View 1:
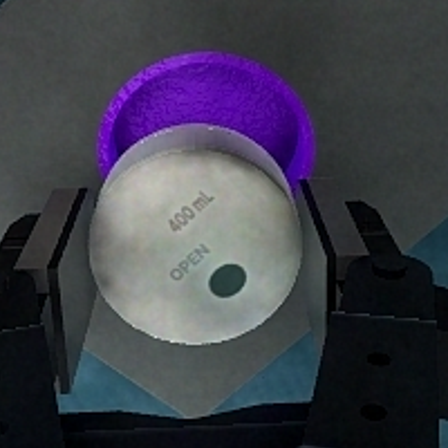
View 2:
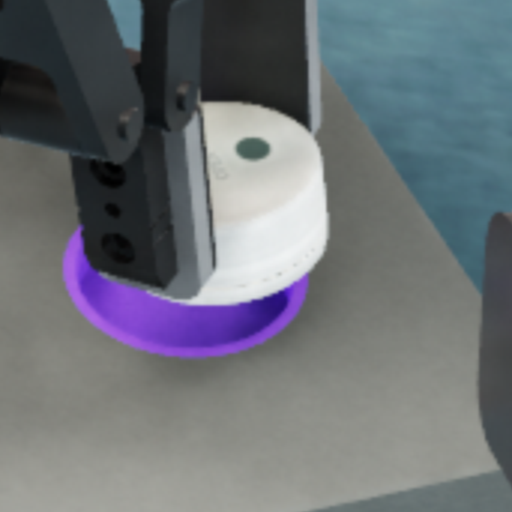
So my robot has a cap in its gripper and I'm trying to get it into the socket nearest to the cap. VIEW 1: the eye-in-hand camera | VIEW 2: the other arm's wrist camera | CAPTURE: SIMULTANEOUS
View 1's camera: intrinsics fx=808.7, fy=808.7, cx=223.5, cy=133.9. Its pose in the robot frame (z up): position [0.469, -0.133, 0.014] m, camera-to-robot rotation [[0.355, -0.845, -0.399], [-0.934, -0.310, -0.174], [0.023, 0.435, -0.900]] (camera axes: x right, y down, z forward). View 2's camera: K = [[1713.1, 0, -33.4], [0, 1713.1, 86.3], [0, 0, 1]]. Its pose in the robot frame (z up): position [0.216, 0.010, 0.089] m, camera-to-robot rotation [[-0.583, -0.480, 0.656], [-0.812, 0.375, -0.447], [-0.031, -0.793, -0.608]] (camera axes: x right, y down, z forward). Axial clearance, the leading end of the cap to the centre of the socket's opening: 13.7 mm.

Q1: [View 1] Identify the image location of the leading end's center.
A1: [196, 216]
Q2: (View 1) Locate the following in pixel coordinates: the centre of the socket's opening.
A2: [206, 154]
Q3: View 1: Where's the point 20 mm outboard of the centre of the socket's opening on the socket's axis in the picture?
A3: [206, 200]
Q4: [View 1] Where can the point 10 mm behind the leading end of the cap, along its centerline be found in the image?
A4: [196, 236]
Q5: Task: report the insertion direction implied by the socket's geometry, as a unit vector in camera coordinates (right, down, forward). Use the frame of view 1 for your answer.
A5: [-0.02, -0.44, 0.90]
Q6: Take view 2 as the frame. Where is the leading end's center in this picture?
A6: [217, 236]
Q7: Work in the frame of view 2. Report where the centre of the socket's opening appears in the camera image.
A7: [184, 268]
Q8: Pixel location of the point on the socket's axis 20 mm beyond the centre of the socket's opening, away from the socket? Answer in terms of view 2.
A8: [189, 191]
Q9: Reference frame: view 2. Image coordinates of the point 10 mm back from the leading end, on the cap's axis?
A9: [213, 193]
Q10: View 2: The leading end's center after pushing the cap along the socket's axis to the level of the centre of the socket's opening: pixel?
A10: [213, 289]
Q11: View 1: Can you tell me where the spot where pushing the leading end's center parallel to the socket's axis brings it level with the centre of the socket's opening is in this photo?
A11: [196, 184]
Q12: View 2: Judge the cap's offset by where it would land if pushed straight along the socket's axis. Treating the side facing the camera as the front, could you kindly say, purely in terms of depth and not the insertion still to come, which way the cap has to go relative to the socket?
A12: Toward the back
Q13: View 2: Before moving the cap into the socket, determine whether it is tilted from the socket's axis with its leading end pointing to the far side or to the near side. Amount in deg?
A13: 4 degrees to the near side
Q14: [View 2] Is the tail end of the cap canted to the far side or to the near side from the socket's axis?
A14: Far side
